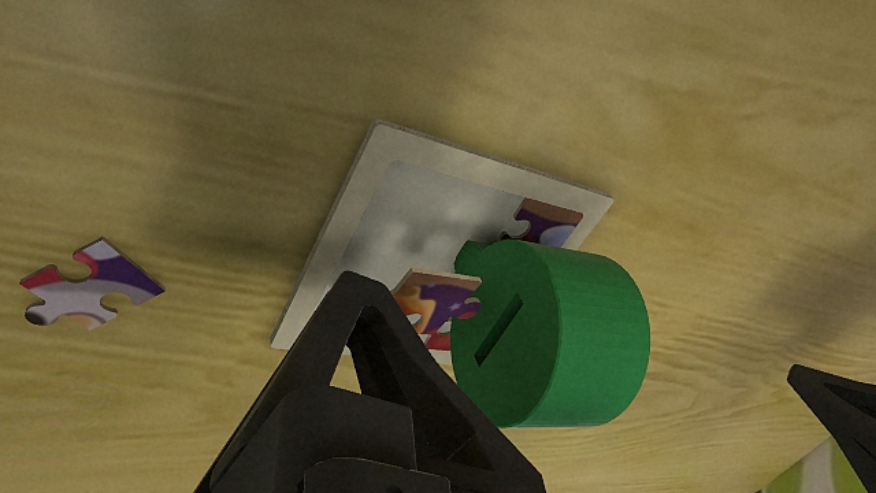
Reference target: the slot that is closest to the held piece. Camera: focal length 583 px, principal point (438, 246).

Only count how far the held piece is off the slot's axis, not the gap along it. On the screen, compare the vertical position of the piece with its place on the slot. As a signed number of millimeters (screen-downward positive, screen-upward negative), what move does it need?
+6.9 mm

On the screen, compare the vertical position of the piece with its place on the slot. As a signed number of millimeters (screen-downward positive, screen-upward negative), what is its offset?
-6.9 mm

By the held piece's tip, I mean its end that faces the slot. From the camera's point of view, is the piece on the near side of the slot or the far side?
The far side.

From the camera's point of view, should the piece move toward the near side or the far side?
Toward the near side.

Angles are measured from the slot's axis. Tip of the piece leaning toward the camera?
No

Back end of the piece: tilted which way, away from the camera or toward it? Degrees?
Toward the camera, 11°

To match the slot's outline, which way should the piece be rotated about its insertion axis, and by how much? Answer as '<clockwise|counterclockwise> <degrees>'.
counterclockwise 5

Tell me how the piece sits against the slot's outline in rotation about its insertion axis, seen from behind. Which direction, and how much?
Clockwise, 5 degrees

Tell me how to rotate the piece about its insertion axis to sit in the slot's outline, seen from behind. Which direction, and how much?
Counterclockwise, 5 degrees
